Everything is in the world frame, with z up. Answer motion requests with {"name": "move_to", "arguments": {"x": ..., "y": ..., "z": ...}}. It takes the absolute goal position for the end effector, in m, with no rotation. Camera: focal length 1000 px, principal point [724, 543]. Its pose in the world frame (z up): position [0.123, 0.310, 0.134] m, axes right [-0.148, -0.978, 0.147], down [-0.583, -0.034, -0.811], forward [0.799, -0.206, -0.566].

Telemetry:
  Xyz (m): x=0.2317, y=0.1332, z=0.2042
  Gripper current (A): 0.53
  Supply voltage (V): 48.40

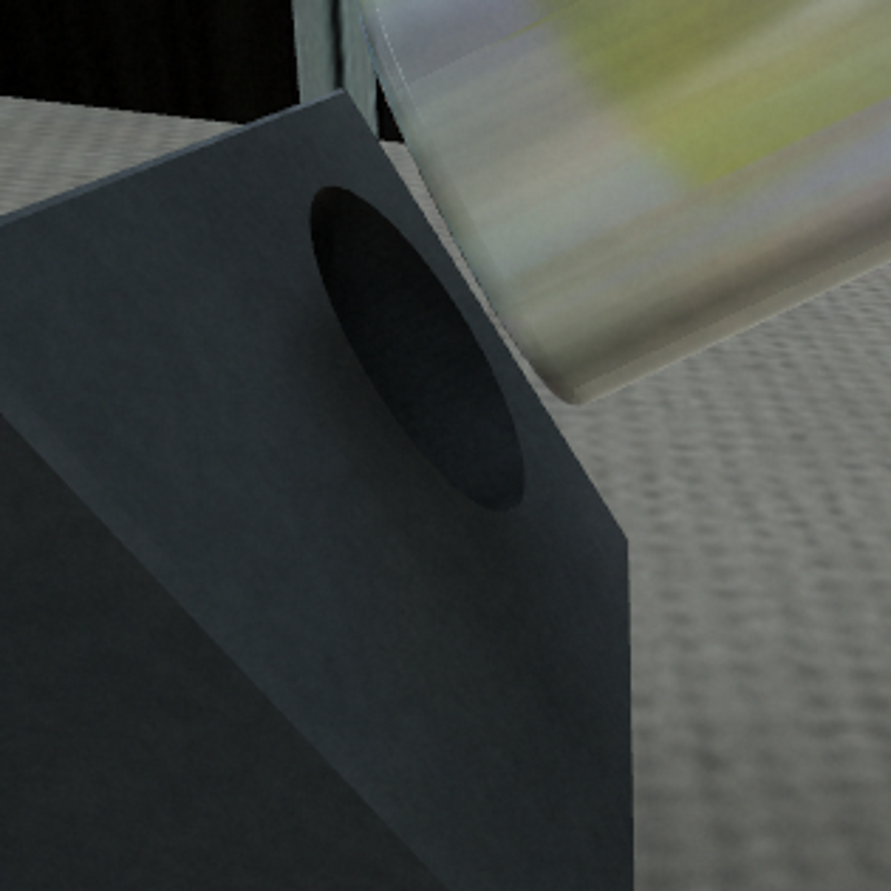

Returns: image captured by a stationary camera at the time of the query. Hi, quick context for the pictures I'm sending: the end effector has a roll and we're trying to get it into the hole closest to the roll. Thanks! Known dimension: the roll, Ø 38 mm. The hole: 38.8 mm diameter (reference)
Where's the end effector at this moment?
x=0.2317, y=0.1332, z=0.2042

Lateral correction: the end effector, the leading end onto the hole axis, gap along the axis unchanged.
{"name": "move_to", "arguments": {"x": 0.2461, "y": 0.1254, "z": 0.1924}}
